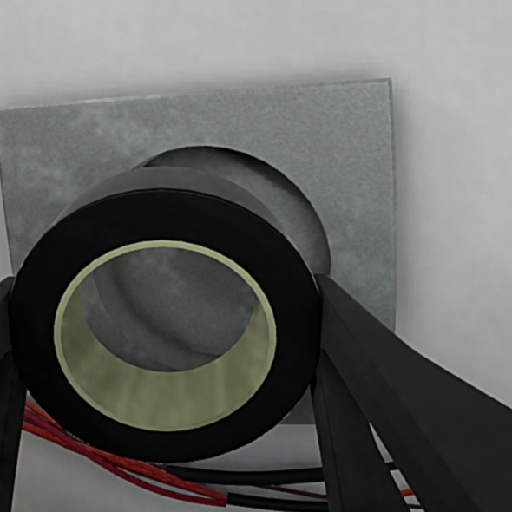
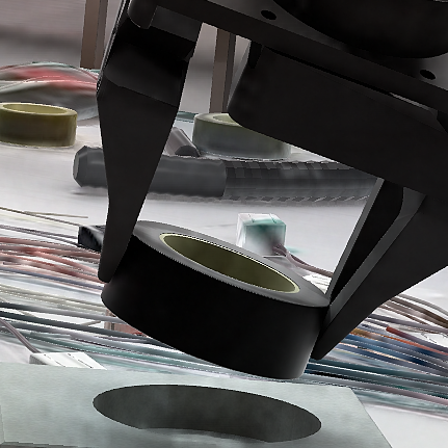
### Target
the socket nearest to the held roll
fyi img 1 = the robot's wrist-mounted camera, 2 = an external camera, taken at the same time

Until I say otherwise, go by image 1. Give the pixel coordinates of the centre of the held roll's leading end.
(167, 298)
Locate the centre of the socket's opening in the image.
(205, 269)
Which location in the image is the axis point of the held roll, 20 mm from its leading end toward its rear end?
(164, 342)
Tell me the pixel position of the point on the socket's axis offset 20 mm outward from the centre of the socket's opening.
(184, 299)
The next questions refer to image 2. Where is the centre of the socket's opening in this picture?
(207, 412)
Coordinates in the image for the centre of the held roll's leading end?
(201, 335)
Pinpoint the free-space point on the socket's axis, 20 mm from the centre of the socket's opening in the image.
(214, 339)
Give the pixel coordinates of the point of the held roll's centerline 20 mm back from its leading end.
(228, 266)
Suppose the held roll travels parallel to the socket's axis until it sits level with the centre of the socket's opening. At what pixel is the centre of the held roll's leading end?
(193, 411)
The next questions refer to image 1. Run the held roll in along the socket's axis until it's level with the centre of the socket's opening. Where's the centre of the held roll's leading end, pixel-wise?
(191, 267)
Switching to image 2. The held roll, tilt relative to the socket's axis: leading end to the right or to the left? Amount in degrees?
Left, 15.4 deg
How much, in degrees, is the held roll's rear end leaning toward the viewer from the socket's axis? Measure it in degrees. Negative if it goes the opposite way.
+0.5
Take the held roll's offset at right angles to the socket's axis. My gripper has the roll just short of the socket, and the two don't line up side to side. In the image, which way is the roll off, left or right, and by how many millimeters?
Left, 4 mm
